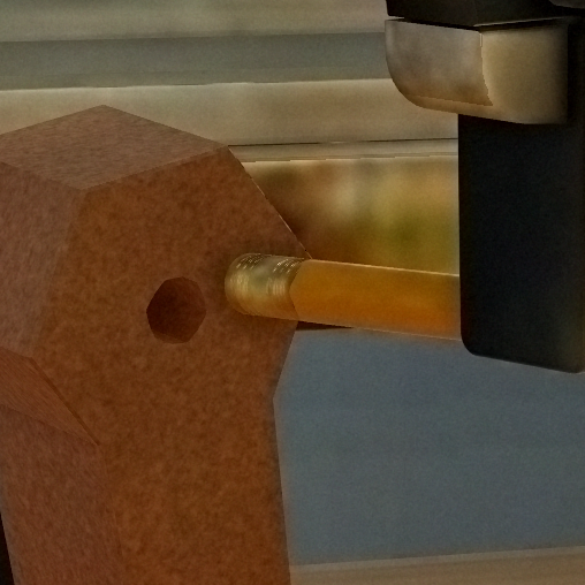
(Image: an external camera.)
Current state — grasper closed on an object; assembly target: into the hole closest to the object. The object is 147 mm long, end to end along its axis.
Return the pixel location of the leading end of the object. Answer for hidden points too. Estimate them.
[249, 282]

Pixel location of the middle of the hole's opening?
[176, 310]

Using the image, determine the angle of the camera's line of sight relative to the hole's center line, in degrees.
35°

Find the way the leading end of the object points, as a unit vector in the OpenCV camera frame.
[-0.61, -0.06, 0.79]

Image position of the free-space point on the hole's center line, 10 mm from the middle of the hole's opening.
[221, 327]

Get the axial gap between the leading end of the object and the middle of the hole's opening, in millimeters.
16.1 mm

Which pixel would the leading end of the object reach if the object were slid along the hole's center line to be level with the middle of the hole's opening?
[176, 255]

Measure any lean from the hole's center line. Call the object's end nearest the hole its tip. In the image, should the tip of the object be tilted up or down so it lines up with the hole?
up

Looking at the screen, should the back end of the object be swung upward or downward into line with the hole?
downward

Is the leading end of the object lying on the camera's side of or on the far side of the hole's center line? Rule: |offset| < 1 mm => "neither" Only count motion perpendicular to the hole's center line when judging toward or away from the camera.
camera's side

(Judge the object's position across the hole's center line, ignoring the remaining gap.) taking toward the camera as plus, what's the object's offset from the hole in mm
+2.8 mm
